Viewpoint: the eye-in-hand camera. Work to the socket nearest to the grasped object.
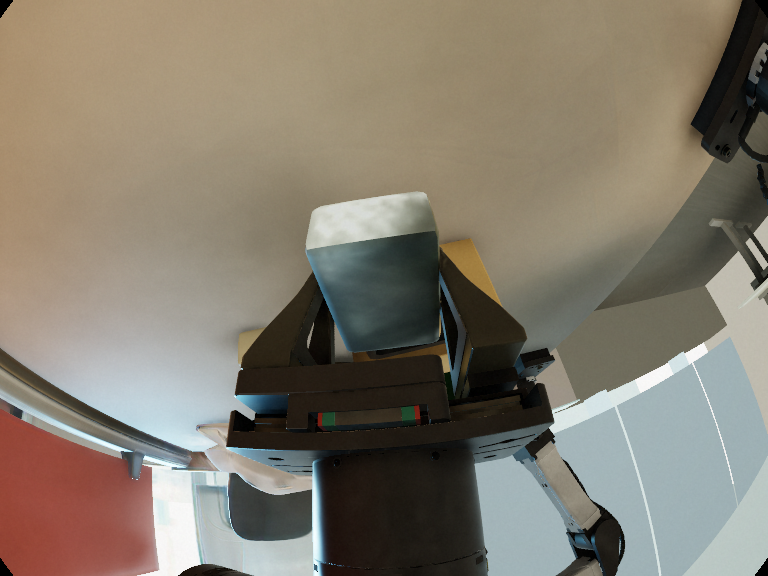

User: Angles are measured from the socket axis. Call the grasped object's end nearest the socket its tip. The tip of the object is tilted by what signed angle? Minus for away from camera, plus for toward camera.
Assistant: +8.1°
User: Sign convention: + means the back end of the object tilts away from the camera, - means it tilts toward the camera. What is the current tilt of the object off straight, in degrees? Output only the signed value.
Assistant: +8.1
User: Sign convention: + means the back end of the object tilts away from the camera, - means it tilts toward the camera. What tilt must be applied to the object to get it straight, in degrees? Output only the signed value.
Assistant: -8.1
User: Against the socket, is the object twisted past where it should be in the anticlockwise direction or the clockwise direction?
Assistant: clockwise
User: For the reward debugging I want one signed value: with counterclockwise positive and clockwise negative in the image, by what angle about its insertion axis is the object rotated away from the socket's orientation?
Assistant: -6.5°
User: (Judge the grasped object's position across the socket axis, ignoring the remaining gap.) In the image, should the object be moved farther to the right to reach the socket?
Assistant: Yes
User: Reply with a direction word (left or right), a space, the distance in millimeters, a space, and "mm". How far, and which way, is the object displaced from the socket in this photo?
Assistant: left 12.1 mm
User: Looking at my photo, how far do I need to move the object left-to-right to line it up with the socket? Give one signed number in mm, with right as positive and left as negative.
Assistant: +12.1 mm
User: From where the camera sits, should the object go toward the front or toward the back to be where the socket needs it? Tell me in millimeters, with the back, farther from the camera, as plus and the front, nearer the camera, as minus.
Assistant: +9.6 mm
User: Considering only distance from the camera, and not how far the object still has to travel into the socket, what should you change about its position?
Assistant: Move it farther from the camera
